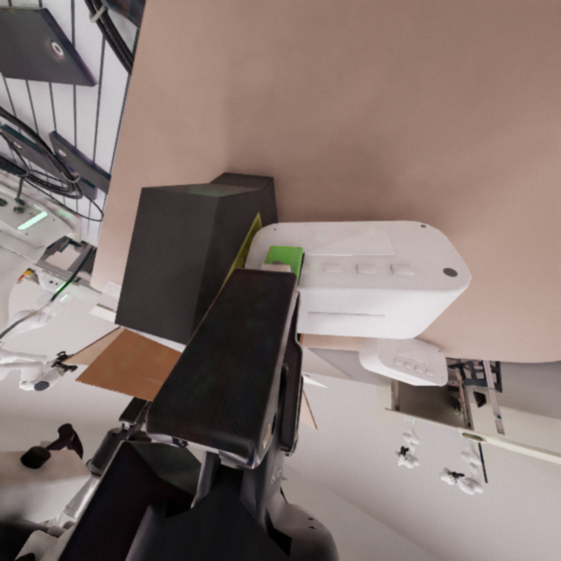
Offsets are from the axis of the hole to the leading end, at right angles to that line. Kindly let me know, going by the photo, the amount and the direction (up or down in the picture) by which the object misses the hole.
Up, 2 mm

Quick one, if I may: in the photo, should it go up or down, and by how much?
Down, 2 mm

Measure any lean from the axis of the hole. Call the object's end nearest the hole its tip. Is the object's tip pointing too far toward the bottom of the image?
Yes

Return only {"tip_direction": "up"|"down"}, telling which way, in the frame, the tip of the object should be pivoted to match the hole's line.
{"tip_direction": "up"}

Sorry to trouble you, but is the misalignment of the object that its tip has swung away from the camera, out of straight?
No

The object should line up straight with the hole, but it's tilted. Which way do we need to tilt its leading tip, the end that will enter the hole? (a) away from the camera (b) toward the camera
a
